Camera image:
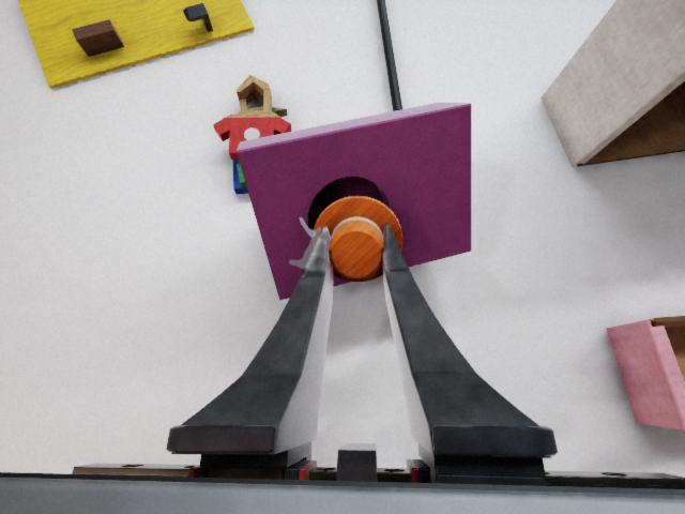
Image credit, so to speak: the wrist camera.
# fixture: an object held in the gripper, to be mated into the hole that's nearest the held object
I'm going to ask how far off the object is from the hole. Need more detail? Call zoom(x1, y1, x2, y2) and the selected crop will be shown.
zoom(230, 100, 420, 290)
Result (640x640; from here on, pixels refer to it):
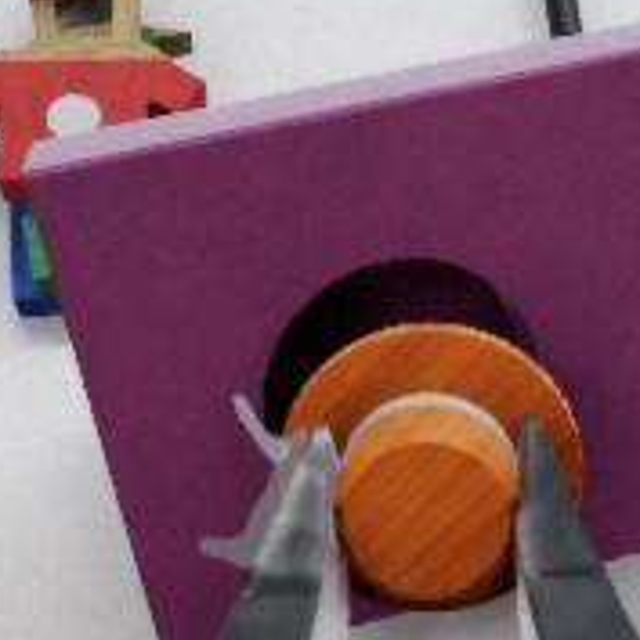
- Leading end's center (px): (429, 469)
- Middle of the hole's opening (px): (405, 402)
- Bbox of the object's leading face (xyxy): [281, 322, 580, 602]
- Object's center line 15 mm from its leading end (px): (426, 517)
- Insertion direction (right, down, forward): [-0.21, -0.41, 0.89]
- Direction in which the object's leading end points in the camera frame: [0.06, -0.40, 0.92]
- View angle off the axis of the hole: 23 deg
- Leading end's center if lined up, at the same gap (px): (430, 435)
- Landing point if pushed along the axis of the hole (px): (405, 434)
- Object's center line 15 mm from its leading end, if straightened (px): (464, 518)
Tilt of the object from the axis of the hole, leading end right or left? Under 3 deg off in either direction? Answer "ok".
Right
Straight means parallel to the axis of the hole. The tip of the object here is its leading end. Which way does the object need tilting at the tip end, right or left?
Left
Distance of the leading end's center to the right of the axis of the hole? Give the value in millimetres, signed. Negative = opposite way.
0
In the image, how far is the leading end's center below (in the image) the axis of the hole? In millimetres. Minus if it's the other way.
+4
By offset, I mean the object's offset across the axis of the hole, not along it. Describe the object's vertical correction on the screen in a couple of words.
Move it up
